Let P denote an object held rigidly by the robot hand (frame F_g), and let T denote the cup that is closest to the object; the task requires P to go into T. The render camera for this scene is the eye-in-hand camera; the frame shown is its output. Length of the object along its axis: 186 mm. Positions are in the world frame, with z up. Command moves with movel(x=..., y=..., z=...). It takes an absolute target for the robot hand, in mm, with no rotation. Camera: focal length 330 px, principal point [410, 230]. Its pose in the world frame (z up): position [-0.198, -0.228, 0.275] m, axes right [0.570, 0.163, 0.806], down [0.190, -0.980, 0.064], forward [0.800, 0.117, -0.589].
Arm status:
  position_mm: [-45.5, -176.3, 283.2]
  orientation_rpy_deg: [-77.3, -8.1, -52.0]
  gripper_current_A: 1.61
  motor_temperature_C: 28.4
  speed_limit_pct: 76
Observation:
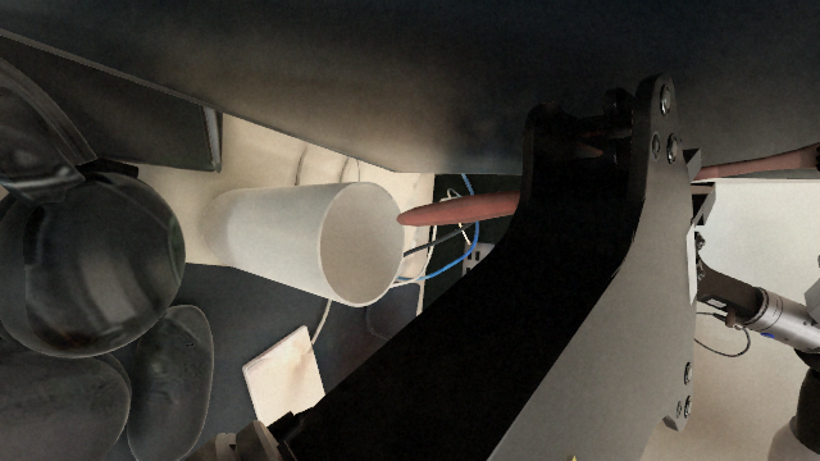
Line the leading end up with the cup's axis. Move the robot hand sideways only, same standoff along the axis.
movel(x=-53.4, y=-193.8, z=283.2)
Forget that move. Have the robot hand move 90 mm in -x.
movel(x=-135.5, y=-176.3, z=283.2)
